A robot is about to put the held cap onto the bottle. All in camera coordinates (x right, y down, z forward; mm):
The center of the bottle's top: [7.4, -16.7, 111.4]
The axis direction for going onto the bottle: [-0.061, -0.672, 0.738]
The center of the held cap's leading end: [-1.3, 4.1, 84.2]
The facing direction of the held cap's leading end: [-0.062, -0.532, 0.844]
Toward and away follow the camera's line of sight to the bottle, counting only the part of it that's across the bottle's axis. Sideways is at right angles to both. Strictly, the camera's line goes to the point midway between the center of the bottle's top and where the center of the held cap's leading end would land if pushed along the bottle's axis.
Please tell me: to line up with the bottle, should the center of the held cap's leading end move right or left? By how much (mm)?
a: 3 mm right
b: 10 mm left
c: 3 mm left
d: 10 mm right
d
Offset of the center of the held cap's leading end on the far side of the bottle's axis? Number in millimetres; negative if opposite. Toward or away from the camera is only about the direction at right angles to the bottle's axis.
-4
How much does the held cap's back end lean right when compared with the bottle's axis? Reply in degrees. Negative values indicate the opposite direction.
1
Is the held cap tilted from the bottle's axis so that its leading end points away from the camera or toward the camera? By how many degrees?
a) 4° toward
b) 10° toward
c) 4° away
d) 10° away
d
